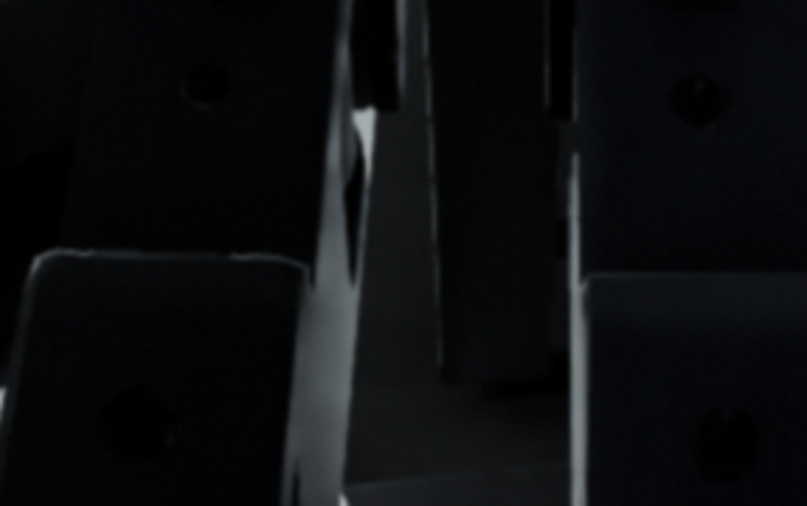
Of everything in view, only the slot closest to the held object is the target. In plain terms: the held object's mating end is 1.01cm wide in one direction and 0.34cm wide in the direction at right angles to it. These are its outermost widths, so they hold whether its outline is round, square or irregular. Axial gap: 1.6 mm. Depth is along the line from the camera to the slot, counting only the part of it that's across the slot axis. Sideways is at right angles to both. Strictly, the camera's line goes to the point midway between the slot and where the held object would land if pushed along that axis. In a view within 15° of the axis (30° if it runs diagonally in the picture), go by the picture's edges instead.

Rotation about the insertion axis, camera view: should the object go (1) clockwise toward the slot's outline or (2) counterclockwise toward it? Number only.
1

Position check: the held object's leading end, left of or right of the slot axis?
Left

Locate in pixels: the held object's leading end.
(495,376)

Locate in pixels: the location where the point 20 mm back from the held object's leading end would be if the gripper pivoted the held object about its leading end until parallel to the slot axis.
(433,251)

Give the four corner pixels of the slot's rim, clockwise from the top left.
(482,360), (597,347), (597,387), (480,401)

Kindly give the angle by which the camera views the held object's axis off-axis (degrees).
32

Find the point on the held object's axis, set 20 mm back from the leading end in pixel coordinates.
(494,247)

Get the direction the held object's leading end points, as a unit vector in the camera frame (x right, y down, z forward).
[0.00, 0.75, 0.67]

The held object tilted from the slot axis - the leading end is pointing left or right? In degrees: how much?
14° left

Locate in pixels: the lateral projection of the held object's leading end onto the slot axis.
(534,364)

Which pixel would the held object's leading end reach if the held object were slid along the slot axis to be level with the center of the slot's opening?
(500,385)

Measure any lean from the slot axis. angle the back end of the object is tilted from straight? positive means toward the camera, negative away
+6°

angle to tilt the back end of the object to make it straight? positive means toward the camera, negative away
-6°

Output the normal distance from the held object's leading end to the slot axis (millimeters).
3.7
